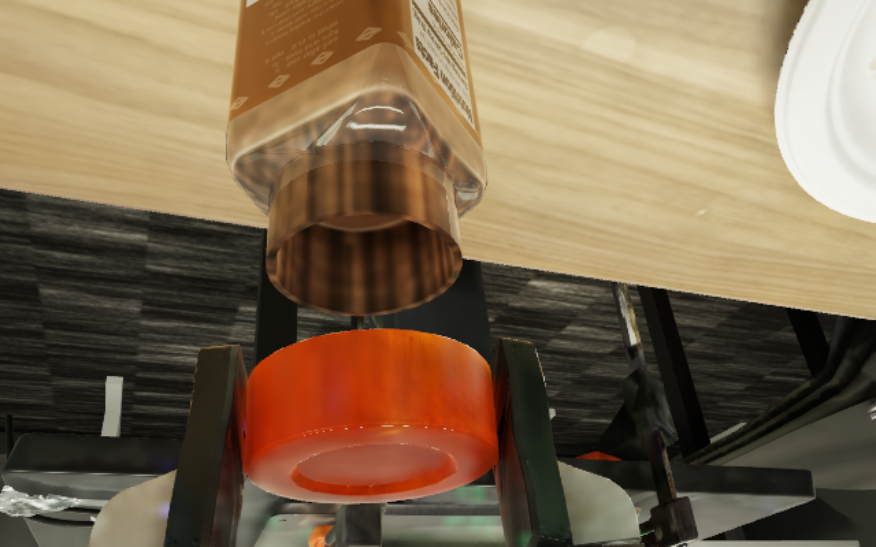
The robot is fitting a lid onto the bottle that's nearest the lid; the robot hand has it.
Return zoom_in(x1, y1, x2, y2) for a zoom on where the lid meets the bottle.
zoom_in(140, 80, 600, 540)
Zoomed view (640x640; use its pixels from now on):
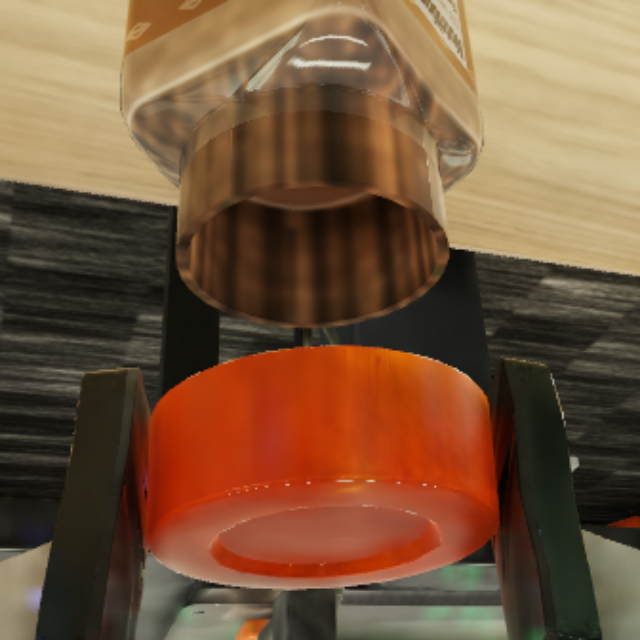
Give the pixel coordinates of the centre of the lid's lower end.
[322, 423]
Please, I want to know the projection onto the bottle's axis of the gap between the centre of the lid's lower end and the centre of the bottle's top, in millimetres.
20.5 mm
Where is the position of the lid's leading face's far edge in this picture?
[324, 483]
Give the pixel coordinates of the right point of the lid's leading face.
[487, 415]
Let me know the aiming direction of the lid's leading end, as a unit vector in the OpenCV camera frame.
[-0.08, -0.84, 0.53]
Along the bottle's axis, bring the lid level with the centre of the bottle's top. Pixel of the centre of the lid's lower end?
[317, 291]
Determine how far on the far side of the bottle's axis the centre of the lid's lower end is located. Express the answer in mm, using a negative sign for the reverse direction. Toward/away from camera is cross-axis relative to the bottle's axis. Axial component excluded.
7.8
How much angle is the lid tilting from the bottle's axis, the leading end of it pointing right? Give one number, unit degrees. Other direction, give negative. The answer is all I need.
0
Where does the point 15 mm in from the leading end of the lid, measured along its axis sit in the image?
[326, 535]
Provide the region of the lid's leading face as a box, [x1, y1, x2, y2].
[149, 344, 488, 483]
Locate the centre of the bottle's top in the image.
[314, 262]
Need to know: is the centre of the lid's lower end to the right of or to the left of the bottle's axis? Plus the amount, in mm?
right, 0.3 mm
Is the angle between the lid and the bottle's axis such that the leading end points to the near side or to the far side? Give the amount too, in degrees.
0°
